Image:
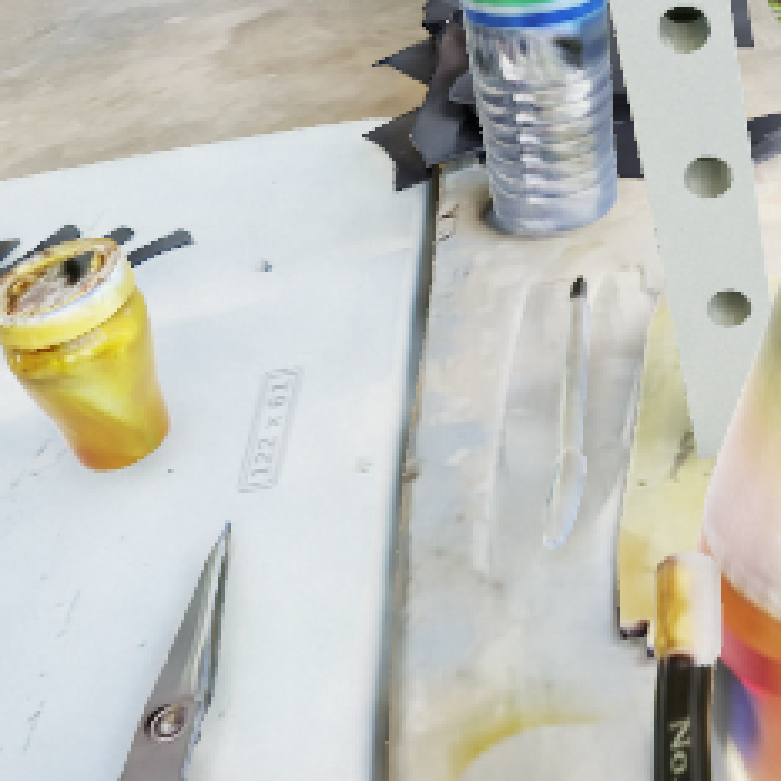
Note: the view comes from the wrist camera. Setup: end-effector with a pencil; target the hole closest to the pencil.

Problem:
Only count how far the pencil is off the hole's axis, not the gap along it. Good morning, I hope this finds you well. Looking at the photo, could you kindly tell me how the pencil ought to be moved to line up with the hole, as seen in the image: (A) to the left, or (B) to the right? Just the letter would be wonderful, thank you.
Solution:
B
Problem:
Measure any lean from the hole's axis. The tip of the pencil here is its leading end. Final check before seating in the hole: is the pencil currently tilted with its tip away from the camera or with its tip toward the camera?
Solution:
It is tilted with its tip 3.7° toward the camera.
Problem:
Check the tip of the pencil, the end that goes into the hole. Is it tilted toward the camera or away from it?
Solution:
Toward the camera
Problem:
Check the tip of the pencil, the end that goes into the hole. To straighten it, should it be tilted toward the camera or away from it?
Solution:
Away from it
